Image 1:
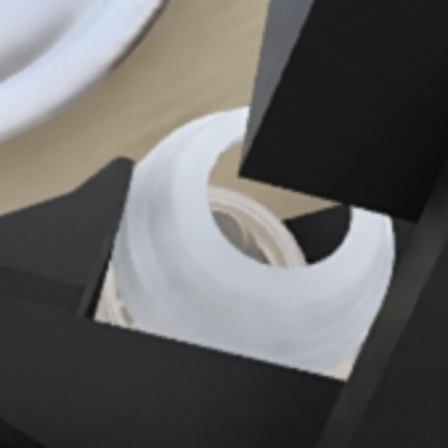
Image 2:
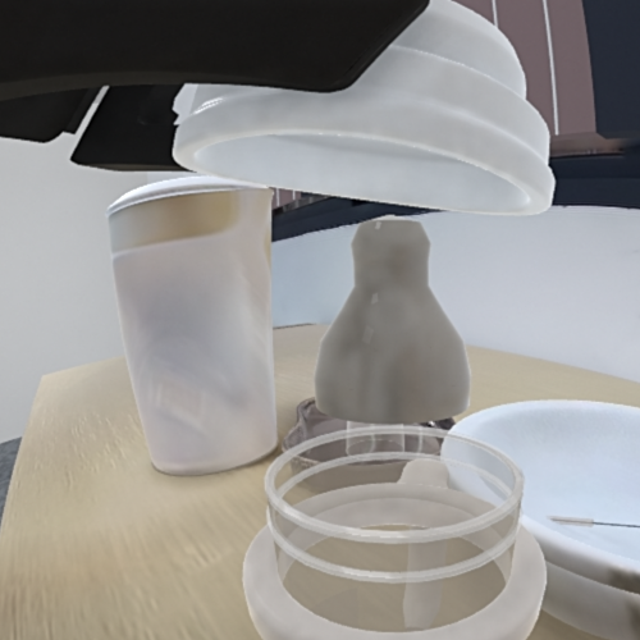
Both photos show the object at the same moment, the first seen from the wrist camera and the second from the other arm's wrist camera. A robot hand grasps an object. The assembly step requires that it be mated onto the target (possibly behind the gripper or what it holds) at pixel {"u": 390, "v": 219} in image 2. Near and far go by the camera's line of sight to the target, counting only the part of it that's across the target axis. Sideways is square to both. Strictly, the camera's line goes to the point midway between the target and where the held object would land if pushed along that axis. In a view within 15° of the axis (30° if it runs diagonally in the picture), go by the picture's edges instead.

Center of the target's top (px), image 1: (218, 234)
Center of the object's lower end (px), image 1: (250, 253)
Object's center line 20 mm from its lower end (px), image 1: (277, 206)
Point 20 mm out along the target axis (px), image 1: (234, 205)
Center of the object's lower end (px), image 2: (361, 178)
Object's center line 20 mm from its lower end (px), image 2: (383, 57)
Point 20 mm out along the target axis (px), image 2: (387, 101)
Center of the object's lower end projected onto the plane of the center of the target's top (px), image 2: (362, 214)
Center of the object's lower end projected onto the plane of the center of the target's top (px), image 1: (245, 260)
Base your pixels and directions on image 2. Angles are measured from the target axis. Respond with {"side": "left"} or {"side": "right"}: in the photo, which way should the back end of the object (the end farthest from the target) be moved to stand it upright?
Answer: {"side": "left"}
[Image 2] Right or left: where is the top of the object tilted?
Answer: right
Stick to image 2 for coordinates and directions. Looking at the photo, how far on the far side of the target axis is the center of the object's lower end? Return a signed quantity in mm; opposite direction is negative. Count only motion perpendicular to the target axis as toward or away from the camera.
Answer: -5.7
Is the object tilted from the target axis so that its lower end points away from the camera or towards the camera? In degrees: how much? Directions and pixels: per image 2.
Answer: Away, 3°
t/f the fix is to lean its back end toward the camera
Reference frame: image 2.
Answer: false
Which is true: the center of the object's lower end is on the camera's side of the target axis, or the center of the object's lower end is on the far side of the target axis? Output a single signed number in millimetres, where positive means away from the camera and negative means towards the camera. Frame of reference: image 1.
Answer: -1.4
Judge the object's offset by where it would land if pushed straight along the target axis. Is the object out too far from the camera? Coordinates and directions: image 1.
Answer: No
